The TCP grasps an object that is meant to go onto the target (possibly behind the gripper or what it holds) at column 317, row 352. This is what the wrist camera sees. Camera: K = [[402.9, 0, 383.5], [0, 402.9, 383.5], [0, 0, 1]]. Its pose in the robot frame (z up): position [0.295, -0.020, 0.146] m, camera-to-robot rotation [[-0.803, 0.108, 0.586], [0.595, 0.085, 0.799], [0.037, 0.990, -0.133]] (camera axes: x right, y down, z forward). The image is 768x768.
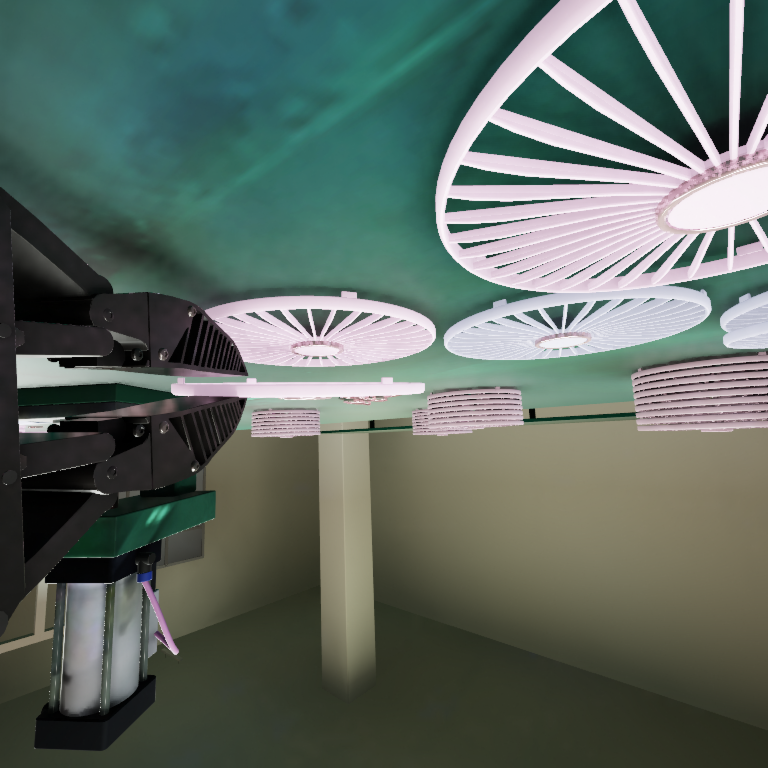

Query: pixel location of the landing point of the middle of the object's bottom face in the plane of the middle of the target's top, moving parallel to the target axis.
(305, 352)

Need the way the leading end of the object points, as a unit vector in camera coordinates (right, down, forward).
[0.00, -1.00, -0.01]

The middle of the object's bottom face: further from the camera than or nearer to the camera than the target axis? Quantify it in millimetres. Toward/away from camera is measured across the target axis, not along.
Hard to tell from this view: somewhere between 3.0 mm nearer and 9.0 mm further. I'd look again from closer, or from another side.

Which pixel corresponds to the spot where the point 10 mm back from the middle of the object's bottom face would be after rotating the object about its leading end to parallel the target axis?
(305, 394)

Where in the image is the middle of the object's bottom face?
(305, 378)

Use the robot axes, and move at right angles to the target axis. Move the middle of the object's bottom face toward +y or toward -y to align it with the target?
+y

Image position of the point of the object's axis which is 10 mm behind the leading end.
(305, 394)

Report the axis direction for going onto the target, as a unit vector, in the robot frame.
[0.00, 0.00, -1.00]

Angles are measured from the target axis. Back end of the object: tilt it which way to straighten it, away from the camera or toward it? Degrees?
Toward the camera, 8°

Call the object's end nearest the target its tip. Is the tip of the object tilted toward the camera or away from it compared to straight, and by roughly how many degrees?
Toward the camera, 8°

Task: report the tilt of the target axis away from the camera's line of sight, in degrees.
78

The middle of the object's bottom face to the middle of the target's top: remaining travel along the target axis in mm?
15.4 mm

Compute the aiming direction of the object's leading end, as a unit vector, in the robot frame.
[-0.11, -0.09, -0.99]

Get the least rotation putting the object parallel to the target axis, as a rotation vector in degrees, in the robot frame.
[5, -6, 0]

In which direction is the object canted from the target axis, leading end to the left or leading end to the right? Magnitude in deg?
1° right

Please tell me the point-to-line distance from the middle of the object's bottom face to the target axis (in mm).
7.3
